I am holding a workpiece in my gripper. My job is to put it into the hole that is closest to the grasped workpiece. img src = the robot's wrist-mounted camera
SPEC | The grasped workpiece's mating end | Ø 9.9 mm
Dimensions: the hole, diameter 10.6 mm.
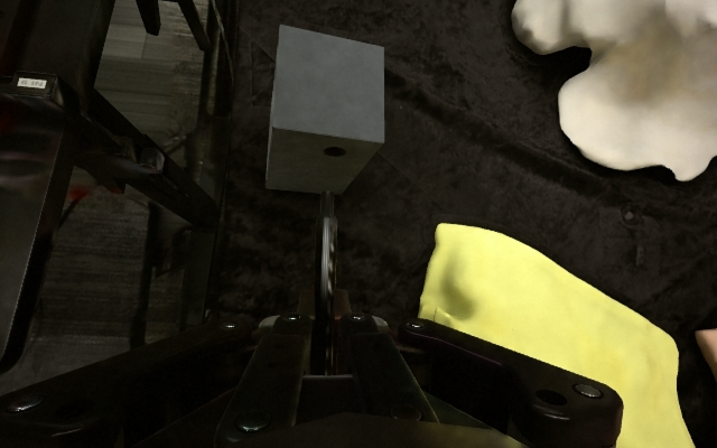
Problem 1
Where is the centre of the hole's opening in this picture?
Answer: (334, 151)

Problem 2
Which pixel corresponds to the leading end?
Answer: (327, 192)

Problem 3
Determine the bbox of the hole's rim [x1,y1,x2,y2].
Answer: [323, 147, 346, 156]

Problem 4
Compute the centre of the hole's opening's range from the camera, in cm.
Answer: 17.3 cm

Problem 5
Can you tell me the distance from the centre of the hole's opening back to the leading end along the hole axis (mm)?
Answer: 19.4

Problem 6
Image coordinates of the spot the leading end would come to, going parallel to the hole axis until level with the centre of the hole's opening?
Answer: (329, 154)

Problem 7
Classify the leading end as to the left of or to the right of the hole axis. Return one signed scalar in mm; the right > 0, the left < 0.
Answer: -2.8

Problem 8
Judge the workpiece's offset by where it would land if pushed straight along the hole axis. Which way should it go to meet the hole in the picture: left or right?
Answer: Right

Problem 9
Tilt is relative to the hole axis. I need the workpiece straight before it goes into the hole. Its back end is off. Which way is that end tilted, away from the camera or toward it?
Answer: Away from the camera.

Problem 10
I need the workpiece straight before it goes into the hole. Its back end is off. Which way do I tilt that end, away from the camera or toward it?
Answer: Toward the camera.

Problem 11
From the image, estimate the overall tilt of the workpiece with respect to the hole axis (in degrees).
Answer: 4
